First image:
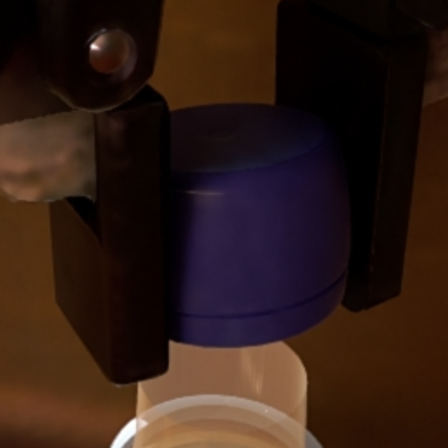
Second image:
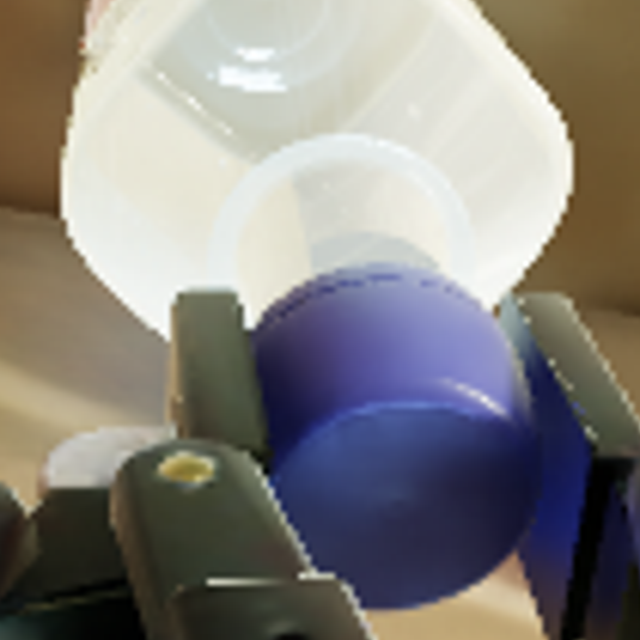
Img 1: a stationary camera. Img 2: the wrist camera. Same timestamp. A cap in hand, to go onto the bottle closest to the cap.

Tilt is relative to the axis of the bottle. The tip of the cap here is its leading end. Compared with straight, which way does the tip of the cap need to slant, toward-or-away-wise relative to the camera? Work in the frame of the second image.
Away from the camera

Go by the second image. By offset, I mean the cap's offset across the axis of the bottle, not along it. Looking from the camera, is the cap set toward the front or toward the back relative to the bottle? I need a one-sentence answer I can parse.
It is set toward the front.

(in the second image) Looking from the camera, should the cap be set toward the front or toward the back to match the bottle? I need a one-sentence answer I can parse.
It should be set toward the back.

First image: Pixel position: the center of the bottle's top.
(221, 373)

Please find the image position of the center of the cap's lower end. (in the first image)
(230, 291)

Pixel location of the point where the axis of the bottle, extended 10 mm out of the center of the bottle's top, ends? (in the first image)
(224, 314)

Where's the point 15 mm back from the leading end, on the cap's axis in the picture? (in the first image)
(223, 185)

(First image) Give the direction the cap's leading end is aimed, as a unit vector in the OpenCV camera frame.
[0.11, 0.93, 0.36]

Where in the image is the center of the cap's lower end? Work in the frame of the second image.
(370, 377)

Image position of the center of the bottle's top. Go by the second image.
(359, 328)

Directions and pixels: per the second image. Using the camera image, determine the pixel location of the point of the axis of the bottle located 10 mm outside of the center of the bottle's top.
(369, 366)

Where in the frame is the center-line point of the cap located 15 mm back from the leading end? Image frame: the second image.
(388, 465)

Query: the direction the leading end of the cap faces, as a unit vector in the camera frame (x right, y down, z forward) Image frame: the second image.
[0.02, -0.52, 0.85]

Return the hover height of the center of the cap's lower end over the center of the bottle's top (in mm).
13.9

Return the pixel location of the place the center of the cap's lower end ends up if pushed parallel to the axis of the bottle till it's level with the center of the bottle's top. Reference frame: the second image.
(355, 322)

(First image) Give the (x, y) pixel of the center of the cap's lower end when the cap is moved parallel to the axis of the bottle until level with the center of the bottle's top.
(227, 375)
